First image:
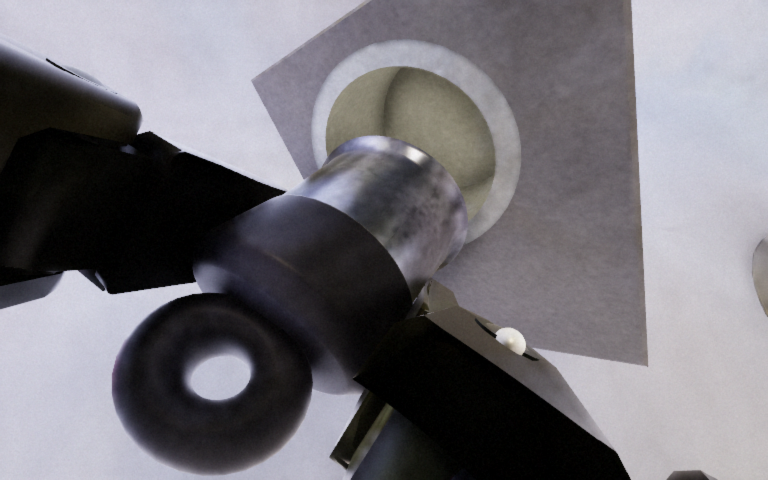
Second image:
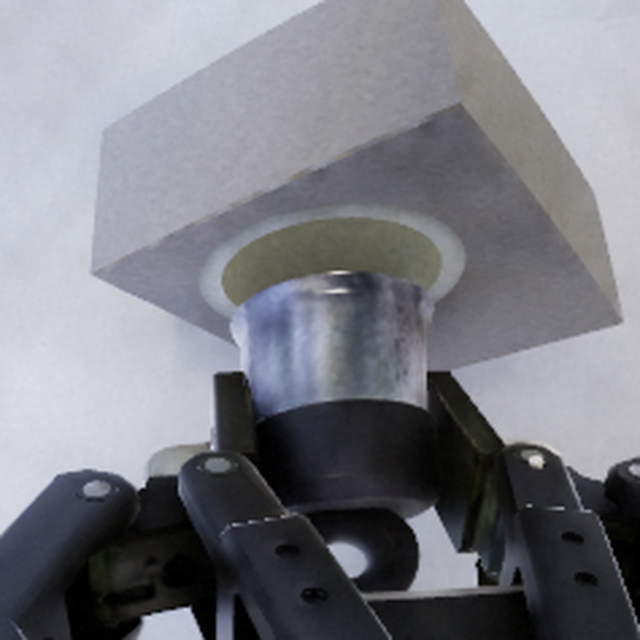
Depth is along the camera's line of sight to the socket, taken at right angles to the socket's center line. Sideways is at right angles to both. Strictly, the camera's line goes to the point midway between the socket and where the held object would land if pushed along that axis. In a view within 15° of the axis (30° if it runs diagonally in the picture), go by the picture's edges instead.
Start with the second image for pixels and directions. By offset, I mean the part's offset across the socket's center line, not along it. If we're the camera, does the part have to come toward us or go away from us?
toward us
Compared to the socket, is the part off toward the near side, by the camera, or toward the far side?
Toward the far side, 12.8 mm.
